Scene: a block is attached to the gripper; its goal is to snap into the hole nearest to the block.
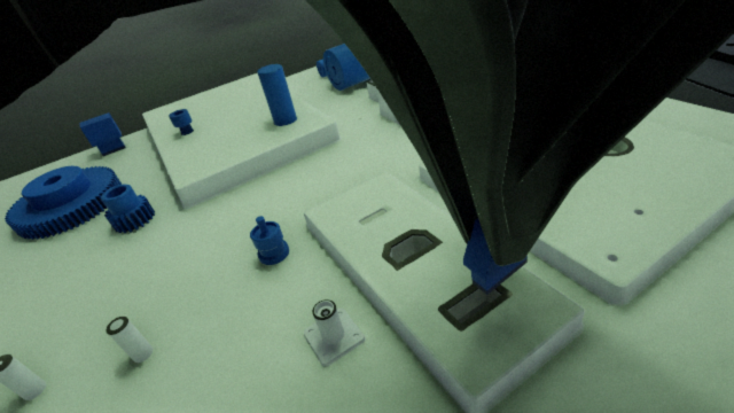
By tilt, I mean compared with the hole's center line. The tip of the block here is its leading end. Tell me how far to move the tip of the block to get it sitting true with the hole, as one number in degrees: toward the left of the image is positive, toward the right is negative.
3.8°

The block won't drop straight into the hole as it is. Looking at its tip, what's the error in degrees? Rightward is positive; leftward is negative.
+3.8°

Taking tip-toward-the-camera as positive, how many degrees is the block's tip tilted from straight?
-5.0 degrees

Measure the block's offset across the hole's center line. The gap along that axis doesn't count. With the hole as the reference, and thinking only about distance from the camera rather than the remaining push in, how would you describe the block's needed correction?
Closer to the camera

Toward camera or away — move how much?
3.0 mm toward the camera.

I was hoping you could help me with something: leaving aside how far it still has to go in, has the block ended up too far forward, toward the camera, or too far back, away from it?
back

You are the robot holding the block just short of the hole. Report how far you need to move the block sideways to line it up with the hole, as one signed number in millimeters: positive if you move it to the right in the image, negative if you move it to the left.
-7.8 mm

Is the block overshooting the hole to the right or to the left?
right

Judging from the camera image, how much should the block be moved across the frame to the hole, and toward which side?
7.8 mm toward the left
